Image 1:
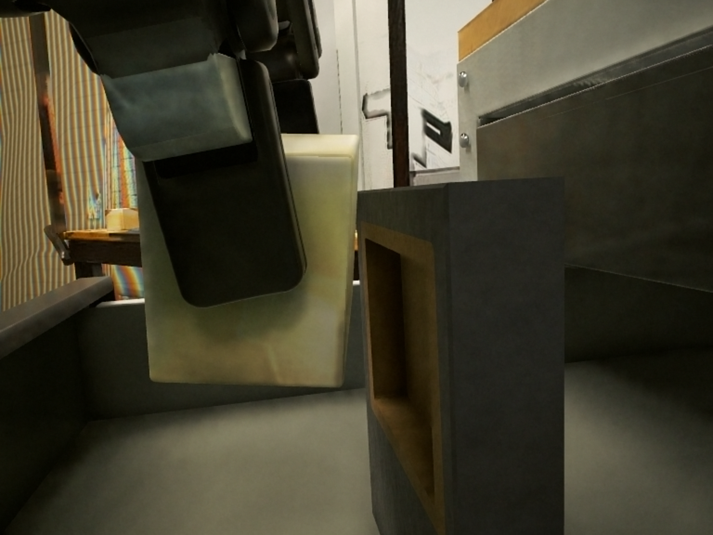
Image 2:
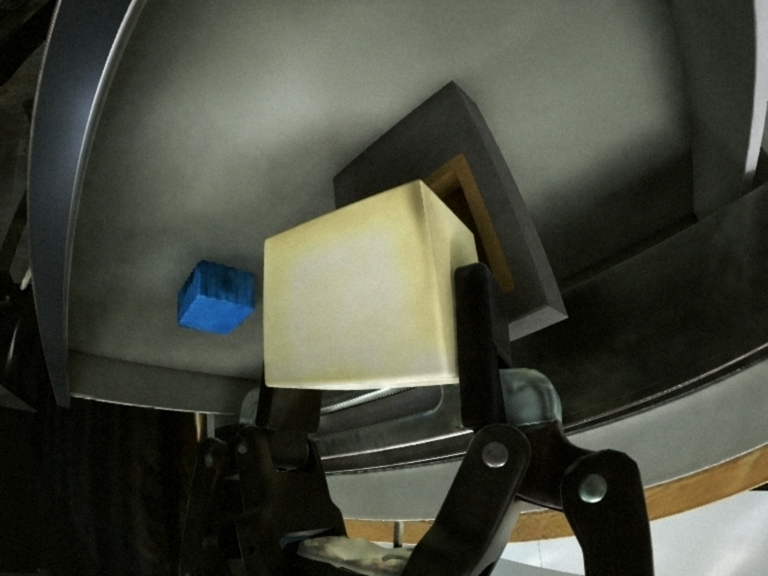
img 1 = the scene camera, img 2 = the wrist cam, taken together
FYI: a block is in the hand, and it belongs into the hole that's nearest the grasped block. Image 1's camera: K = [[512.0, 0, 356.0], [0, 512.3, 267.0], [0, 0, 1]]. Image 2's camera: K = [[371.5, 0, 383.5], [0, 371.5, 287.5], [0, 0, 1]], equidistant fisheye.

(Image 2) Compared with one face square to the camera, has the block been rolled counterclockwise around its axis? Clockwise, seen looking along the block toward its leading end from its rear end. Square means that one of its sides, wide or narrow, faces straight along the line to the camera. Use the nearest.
Yes

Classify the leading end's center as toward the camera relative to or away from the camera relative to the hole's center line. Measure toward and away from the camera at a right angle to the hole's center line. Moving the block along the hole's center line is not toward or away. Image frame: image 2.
Toward

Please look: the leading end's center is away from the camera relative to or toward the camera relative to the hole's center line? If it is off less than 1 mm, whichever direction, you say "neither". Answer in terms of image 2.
Toward

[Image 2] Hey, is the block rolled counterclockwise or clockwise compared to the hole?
Clockwise

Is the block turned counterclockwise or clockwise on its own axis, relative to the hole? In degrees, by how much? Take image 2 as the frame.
Clockwise, 10°

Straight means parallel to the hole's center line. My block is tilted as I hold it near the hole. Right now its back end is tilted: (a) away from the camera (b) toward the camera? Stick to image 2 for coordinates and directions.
b
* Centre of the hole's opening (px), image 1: (393, 346)
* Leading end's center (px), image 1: (353, 242)
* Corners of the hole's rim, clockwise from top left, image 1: (364, 238), (425, 260), (435, 507), (373, 398)
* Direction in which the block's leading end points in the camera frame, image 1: [1.00, 0.05, -0.01]
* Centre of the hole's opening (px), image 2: (412, 256)
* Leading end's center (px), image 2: (407, 317)
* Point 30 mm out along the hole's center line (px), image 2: (351, 229)
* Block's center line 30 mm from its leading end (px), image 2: (354, 301)
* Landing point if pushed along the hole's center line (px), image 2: (424, 322)
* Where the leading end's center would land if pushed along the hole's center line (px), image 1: (388, 239)
